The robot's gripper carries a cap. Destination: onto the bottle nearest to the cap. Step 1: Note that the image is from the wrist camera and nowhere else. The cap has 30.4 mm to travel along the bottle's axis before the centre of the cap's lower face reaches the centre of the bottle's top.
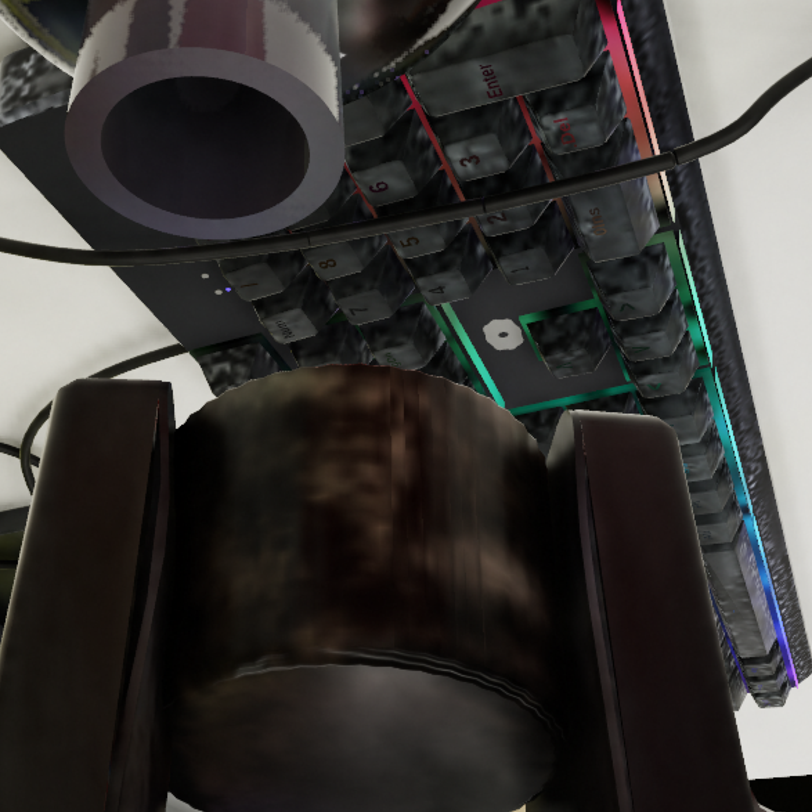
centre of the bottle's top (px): [205, 153]
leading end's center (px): [352, 493]
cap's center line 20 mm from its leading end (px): [349, 759]
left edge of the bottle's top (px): [64, 145]
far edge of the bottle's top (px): [208, 241]
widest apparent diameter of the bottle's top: 282 px
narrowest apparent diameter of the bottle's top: 191 px
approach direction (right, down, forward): [0.02, -0.90, 0.43]
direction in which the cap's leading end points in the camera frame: [0.02, -0.81, 0.59]
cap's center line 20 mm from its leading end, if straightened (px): [349, 779]
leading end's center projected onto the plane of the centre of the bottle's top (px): [355, 151]
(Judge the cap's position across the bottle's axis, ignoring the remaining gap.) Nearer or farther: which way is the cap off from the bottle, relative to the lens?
Nearer
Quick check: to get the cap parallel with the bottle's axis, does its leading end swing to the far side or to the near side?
near side
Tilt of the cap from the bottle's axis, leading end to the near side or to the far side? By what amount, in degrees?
far side, 10°
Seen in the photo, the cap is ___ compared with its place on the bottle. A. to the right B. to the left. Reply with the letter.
A
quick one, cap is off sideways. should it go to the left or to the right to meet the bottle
to the left
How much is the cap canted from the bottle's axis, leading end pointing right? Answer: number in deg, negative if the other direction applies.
1
